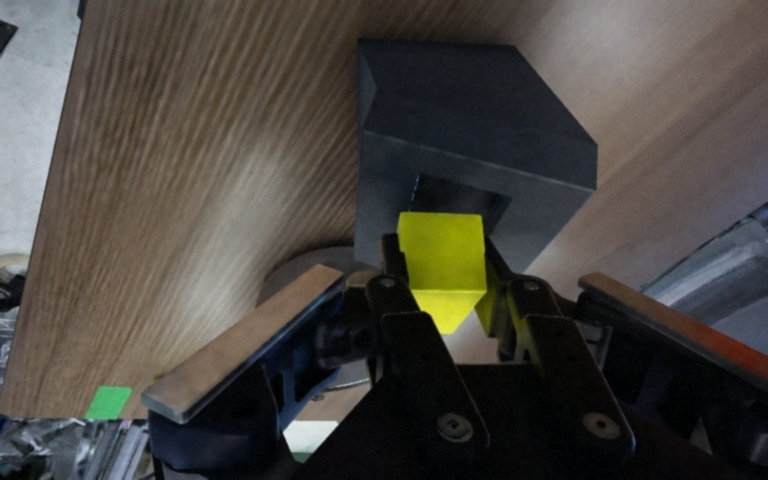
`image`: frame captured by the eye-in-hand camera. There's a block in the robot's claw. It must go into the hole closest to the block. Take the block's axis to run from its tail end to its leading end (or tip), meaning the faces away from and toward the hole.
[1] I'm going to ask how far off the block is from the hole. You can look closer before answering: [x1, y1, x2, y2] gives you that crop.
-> [310, 140, 550, 380]
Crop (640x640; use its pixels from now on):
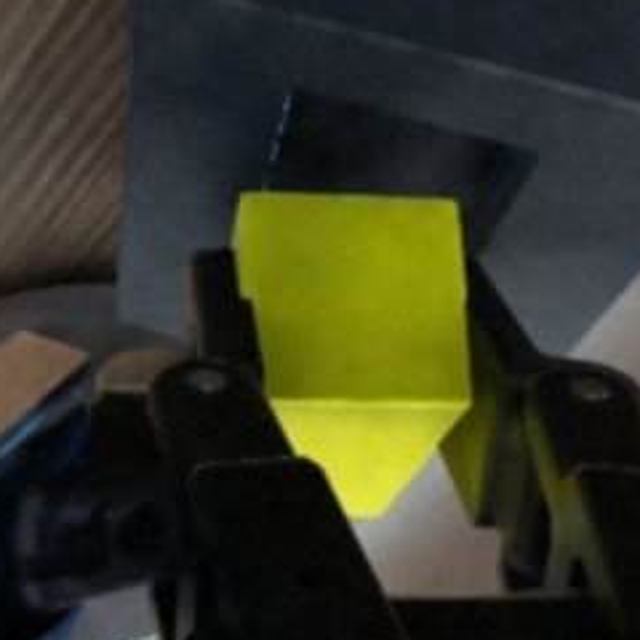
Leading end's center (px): (315, 284)
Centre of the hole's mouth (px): (365, 238)
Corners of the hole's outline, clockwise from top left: (291, 86), (543, 152), (420, 351), (234, 301)
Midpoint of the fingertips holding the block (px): (327, 311)
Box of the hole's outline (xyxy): [234, 86, 543, 351]
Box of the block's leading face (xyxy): [208, 188, 458, 356]
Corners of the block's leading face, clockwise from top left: (240, 188), (458, 195), (372, 356), (208, 352)
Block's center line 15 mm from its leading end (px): (320, 376)
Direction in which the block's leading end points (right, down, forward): [0.00, -0.90, 0.43]
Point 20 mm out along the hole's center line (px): (341, 349)
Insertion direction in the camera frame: [0.25, -0.84, 0.48]
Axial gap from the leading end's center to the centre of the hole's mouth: 9.9 mm
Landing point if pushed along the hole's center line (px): (328, 231)
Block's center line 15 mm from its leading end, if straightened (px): (295, 370)
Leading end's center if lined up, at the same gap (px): (353, 292)
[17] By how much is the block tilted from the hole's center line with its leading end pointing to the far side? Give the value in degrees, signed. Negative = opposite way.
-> -4.2
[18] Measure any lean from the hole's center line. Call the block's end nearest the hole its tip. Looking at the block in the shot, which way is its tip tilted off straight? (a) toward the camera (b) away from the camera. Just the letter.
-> a
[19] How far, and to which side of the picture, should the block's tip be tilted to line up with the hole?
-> 14.2° to the right
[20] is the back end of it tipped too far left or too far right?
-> right
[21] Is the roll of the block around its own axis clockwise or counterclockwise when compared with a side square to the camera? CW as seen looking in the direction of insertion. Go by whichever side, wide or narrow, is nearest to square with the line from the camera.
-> Clockwise
